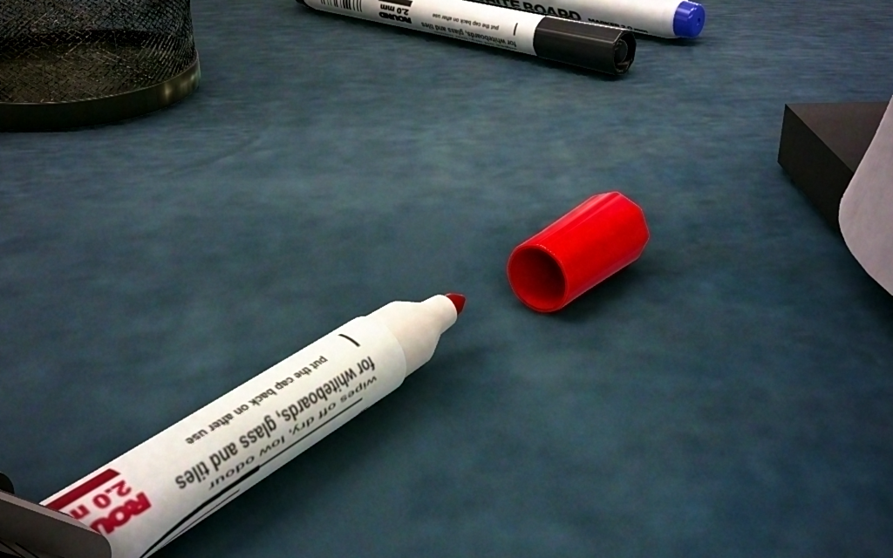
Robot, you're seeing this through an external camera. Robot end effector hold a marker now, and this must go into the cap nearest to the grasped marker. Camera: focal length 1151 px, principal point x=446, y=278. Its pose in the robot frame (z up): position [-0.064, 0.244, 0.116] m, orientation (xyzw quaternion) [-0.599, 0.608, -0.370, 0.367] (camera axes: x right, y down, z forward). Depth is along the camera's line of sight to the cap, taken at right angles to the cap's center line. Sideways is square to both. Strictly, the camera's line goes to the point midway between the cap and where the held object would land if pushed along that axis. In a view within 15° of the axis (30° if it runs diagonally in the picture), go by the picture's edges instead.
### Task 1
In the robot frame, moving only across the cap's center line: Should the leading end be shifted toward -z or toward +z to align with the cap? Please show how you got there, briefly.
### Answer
Move toward the bottom of the picture ≈ 4.8 mm, along [-0.42, -0.53, -0.73]
Move further from the camera ≈ -2.8 mm, along [0.45, 0.58, -0.68]
z: 4.8 × -0.73 + -2.8 × -0.68 = -1.6 mm
Answer: -z
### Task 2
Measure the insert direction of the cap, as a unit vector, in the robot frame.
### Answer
[0.79, -0.62, 0.00]
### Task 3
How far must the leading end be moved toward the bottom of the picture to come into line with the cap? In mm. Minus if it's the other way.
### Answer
+4.8
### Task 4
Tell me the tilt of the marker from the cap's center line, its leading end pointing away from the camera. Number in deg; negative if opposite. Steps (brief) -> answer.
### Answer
Leading end at x=462, y=298
50 mm back along its center line: x=280, y=413
If it were straight, that would be at x=279, y=413
The difference has a component of 1.1 px nearer to the camera
At about 3.49 px/mm, that's 1.1 / 3.49 = 0.3 mm
Its tail end leans asin(0.3 / 50) = 0° that way
Answer: 0
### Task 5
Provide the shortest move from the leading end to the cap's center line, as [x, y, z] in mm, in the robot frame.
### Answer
[-3.3, -4.2, -1.6]
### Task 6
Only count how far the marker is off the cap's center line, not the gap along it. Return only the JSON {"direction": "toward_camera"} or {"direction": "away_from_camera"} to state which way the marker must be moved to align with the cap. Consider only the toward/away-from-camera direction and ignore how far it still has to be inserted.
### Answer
{"direction": "toward_camera"}
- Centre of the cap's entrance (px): x=537, y=278
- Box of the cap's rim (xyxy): [510, 247, 565, 308]
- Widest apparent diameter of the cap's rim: 65 px
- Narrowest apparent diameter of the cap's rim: 49 px
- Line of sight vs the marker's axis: 45°
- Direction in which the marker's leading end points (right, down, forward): [0.60, -0.36, 0.71]
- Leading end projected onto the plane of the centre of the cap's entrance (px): x=516, y=264
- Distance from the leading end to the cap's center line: 5.5 mm
